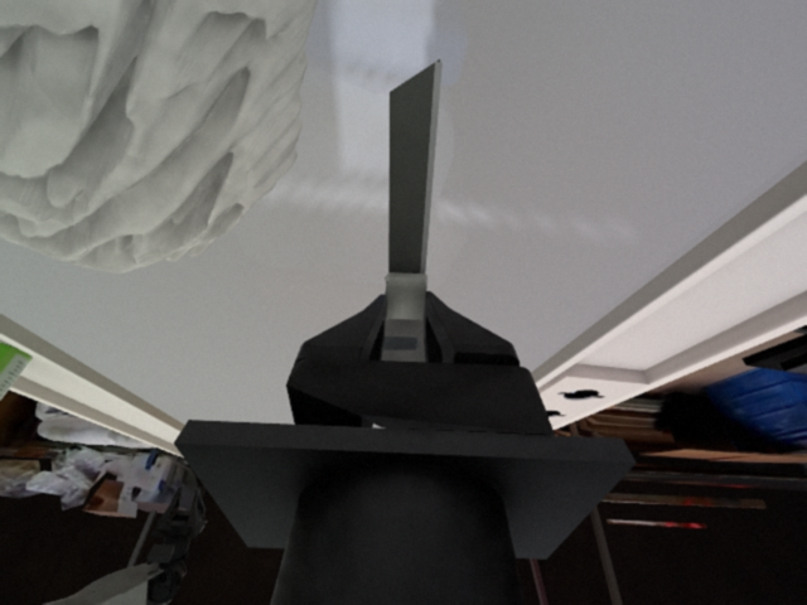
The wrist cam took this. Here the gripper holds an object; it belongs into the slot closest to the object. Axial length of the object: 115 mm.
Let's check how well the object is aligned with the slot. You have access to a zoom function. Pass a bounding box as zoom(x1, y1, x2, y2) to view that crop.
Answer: zoom(290, 160, 550, 420)
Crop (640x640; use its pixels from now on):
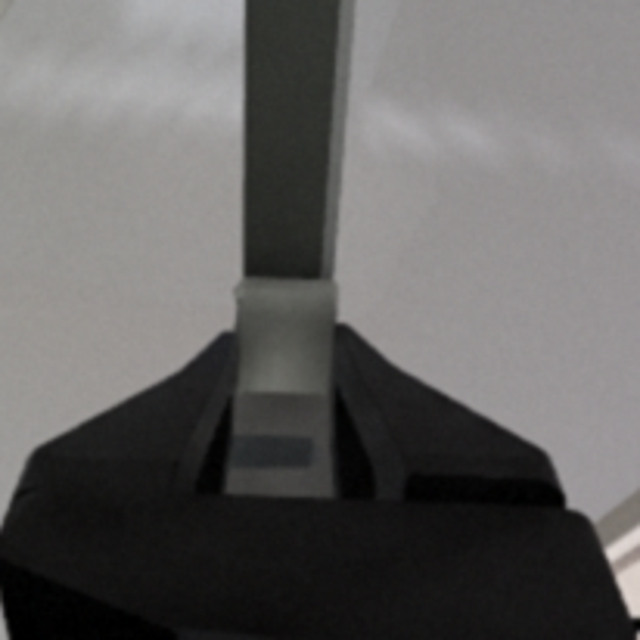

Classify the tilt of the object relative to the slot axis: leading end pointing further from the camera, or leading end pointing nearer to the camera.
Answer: nearer

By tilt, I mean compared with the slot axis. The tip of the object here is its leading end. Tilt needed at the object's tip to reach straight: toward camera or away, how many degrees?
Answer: Away, 20°

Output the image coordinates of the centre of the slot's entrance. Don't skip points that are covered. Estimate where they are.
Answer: [270, 452]

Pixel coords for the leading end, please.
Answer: [283, 391]

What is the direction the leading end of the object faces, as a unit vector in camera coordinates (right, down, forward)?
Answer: [-0.03, 0.82, 0.57]

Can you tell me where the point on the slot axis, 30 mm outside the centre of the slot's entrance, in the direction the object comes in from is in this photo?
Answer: [273, 390]

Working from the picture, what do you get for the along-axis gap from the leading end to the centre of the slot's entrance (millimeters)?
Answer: 30 mm

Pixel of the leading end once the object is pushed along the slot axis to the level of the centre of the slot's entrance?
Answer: [280, 452]

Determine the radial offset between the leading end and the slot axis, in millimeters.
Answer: 2 mm
